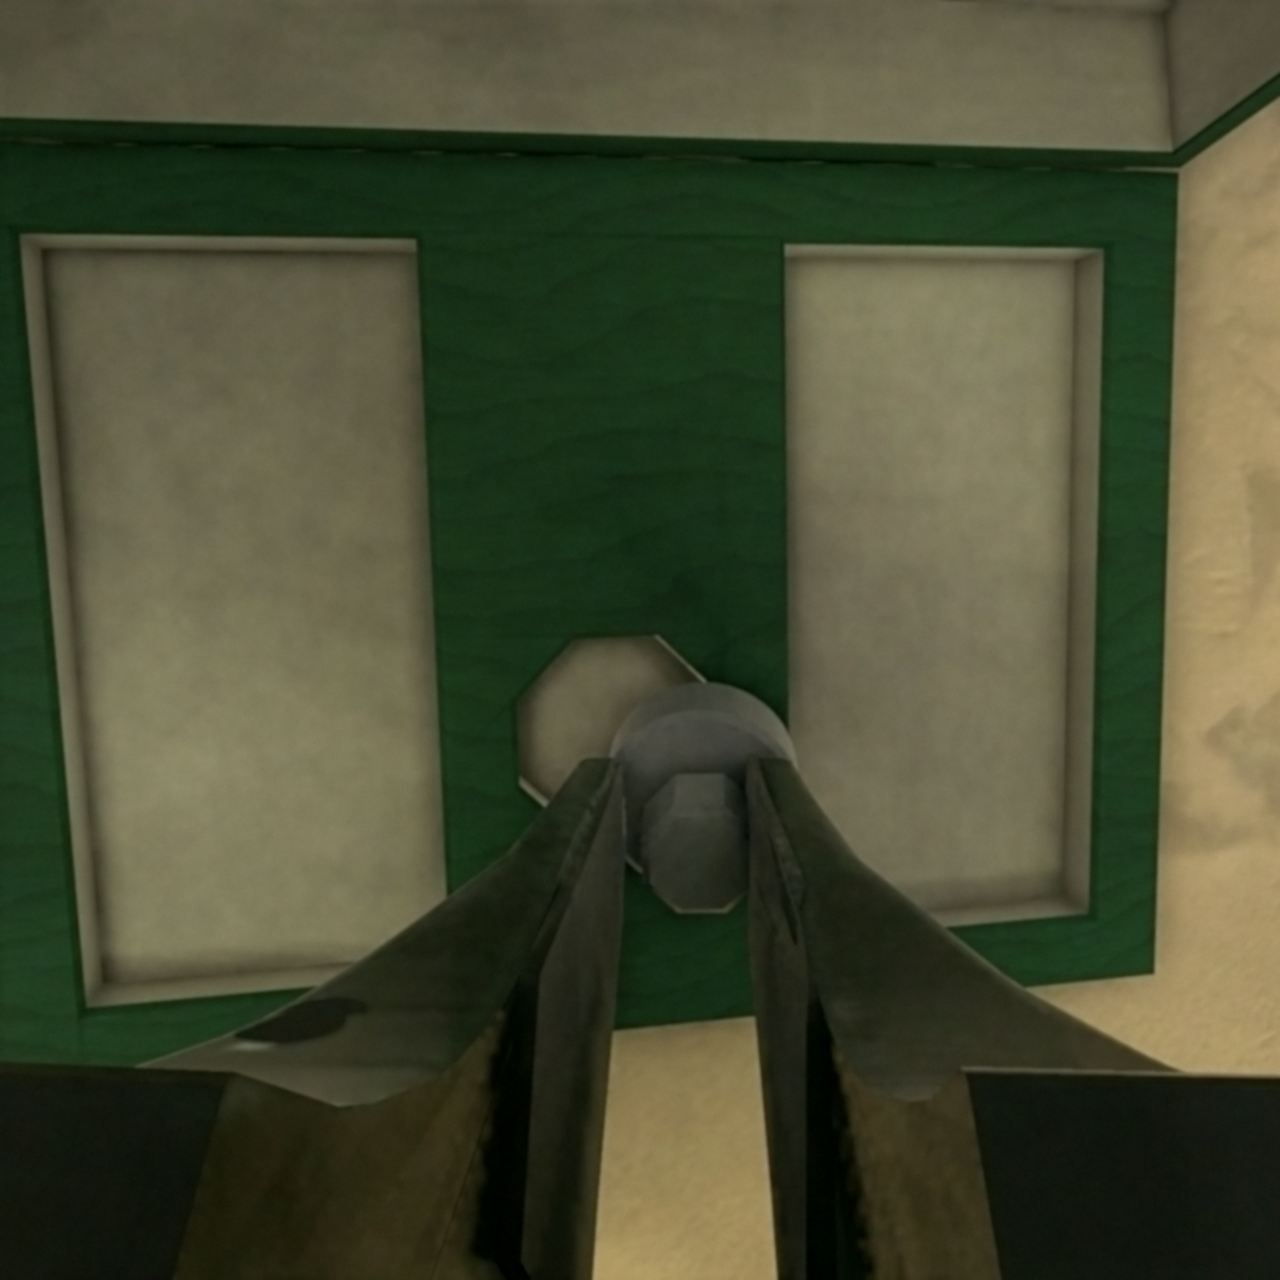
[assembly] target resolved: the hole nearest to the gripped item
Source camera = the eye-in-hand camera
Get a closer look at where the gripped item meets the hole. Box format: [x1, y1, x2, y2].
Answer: [340, 420, 1020, 1100]
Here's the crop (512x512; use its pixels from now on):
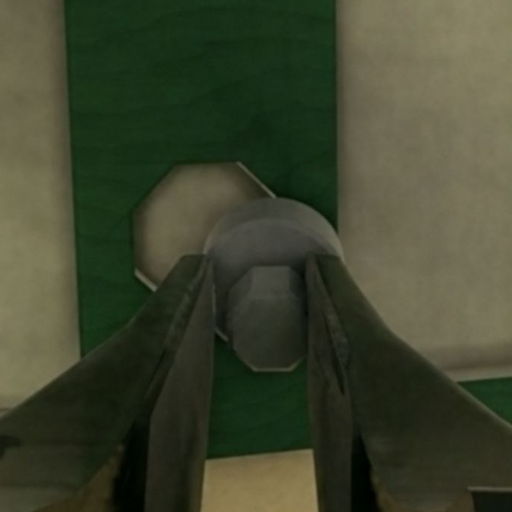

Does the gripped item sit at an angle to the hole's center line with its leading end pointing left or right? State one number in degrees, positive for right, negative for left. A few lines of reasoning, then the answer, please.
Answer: Leading end at [272, 261]
20 mm back along its center line: [271, 310]
If it were straight, that would be at [300, 289]
The difference has a component of 27.5 px left
At about 5.96 px/mm, that's 27.5 / 5.96 = 4.6 mm
Its back end leans asin(4.6 / 20) = 13° that way, so its leading end points right
Answer: 13

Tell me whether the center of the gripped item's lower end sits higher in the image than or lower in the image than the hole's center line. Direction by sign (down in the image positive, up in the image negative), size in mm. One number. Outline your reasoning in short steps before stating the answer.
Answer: Leading end at [272, 261], hole at [210, 239]
Gap along the axis ≈ 6.7 mm
Pushed straight in, it lands at [264, 254]
Its miss has a component of 16.4 px down in the image
Scale that way ≈ 5.13 px/mm
Offset = 16.4 / 5.13 = 3.2 mm
Answer: 3.2

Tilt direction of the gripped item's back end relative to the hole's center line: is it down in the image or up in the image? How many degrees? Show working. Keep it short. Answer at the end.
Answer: Leading end at [272, 261]
20 mm back along its center line: [271, 310]
If it were straight, that would be at [300, 289]
The difference has a component of 21.6 px down in the image
At about 5.97 px/mm, that's 21.6 / 5.97 = 3.6 mm
Its back end leans asin(3.6 / 20) = 10° that way, so its leading end points up in the image
Answer: down, 10 deg

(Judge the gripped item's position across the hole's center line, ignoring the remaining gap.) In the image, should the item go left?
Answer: Yes

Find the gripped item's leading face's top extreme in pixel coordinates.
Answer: [273, 195]

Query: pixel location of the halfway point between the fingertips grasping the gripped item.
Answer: [270, 242]

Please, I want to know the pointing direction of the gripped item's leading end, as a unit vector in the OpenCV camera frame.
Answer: [0.06, -0.30, 0.95]

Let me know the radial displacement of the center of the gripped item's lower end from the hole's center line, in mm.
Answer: 11.0 mm
